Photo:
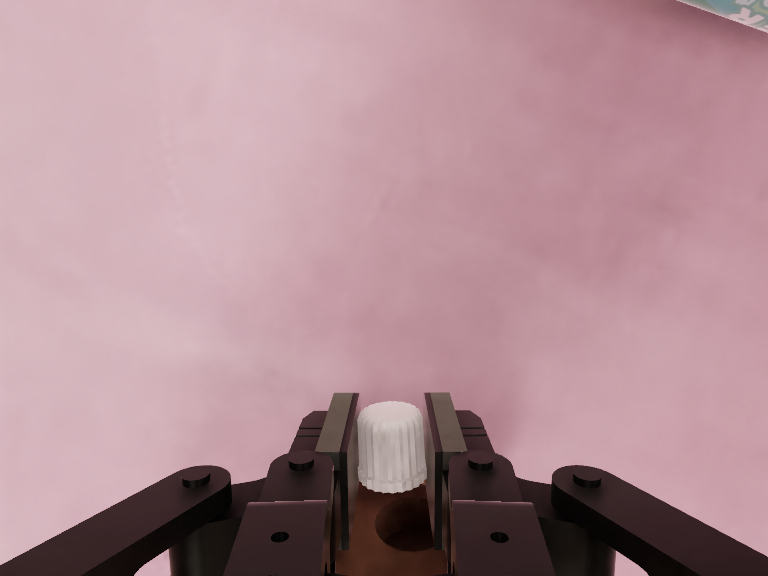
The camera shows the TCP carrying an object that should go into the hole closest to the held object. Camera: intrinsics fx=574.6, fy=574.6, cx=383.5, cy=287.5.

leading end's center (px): (392,475)
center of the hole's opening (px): (412,522)
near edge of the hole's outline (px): (413,551)
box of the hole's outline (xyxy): [374, 496, 449, 551]
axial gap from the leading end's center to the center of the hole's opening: 9.0 mm
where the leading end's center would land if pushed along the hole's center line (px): (394,504)
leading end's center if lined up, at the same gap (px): (411,492)

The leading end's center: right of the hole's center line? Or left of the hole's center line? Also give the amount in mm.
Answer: left, 4.4 mm

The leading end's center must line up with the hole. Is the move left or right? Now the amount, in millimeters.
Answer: right, 4.4 mm

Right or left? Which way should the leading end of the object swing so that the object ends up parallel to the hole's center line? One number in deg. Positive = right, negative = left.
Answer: -1

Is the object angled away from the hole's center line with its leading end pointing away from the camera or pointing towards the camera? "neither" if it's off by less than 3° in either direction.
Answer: towards

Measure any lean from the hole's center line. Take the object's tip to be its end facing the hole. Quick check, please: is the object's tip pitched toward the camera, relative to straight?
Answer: Yes

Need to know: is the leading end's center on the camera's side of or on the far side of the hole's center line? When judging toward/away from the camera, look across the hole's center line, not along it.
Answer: far side
